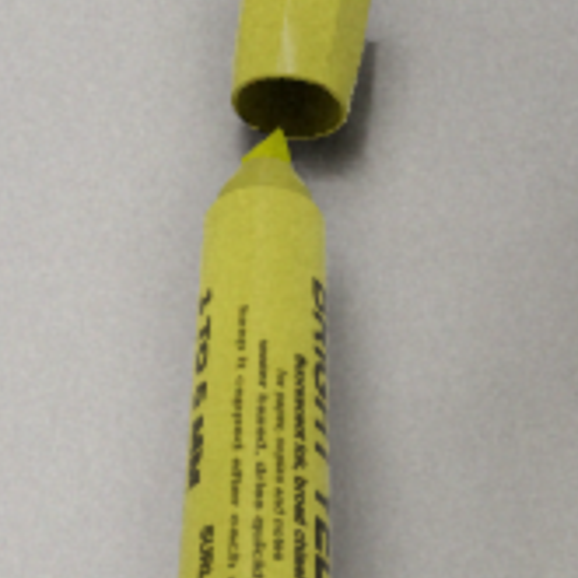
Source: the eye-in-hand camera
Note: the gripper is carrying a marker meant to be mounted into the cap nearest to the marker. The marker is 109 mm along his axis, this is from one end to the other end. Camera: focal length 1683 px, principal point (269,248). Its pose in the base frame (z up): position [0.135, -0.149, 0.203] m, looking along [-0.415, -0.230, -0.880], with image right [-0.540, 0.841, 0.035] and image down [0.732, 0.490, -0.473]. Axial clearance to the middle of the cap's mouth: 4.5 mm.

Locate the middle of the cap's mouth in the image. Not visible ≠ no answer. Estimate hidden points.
(288,108)

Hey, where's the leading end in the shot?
(270,135)

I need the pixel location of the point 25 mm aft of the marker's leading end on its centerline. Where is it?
(266,280)

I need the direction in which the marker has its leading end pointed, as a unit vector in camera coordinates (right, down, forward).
[0.02, -0.77, 0.64]

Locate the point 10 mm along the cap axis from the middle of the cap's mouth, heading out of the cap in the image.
(279,170)

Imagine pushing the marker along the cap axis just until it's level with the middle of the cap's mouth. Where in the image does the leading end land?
(274,107)

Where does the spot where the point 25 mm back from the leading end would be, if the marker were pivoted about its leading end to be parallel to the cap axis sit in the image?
(244,298)

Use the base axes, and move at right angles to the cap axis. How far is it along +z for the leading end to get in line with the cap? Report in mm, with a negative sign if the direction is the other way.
0.3

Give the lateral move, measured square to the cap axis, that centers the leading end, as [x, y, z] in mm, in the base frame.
[-0.9, 1.8, 0.3]

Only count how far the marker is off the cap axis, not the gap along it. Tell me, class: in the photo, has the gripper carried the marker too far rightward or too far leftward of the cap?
It has carried it too far leftward.

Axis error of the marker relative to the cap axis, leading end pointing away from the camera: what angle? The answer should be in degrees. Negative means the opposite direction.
11

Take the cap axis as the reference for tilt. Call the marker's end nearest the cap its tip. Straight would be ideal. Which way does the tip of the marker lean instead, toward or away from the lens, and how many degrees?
Away from the lens, 11°

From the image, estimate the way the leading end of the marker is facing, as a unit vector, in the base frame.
[-0.84, -0.51, -0.19]

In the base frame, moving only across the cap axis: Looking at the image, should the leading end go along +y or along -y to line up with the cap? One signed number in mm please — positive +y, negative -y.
1.8

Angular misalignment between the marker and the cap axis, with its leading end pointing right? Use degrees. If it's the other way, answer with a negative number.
-5

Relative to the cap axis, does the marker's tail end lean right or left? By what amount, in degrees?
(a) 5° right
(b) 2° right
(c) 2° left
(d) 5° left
a
